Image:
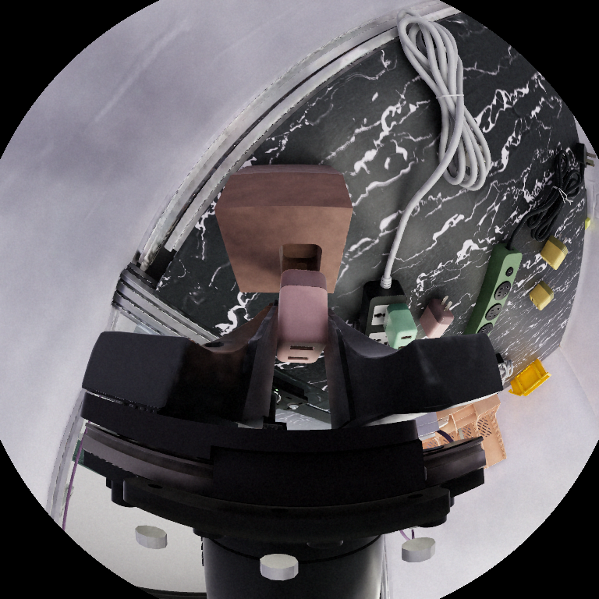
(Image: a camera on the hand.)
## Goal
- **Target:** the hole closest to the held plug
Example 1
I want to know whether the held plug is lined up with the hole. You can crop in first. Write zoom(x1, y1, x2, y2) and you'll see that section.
zoom(180, 230, 380, 430)
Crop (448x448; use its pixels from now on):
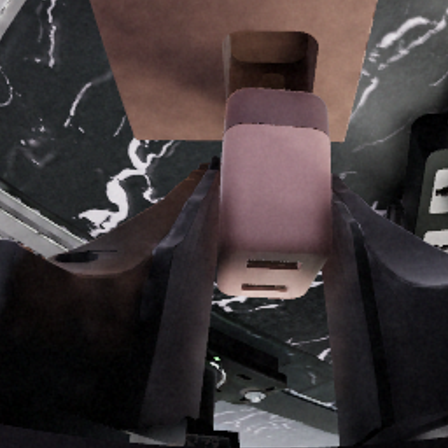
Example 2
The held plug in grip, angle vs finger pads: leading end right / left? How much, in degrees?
right, 1°
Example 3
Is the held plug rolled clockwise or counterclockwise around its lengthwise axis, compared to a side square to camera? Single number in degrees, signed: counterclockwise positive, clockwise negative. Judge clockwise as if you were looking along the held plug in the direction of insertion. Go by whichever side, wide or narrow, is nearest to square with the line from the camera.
-7
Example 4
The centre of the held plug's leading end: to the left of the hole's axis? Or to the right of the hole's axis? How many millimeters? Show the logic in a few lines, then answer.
Leading end at [271, 88], hole at [269, 79]
Gap along the axis ≈ 3.2 mm
Pushed straight in, it lands at [271, 80]
Its miss has a component of 1.6 px right
Scale that way ≈ 3.18 px/mm
Offset = 1.6 / 3.18 = 0.5 mm
Answer: right, 0.5 mm
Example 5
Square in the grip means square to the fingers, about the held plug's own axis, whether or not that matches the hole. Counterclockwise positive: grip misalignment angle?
-8°
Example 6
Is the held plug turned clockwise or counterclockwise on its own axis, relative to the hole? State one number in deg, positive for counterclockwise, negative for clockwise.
-6
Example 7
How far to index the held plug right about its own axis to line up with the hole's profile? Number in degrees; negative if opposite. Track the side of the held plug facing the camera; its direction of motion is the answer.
-6
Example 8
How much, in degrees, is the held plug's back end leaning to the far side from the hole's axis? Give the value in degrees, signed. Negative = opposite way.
0
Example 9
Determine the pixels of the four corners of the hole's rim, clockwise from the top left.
[220, 30], [320, 31], [308, 120], [227, 119]
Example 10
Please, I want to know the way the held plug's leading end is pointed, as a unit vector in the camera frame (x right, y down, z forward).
[0.01, -0.84, 0.54]
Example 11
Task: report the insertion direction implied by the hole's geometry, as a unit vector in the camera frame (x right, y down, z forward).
[0.00, -0.85, 0.53]
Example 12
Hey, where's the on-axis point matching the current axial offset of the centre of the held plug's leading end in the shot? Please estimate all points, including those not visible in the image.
[269, 87]
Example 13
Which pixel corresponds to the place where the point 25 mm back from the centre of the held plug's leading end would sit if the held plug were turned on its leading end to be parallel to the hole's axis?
[271, 156]
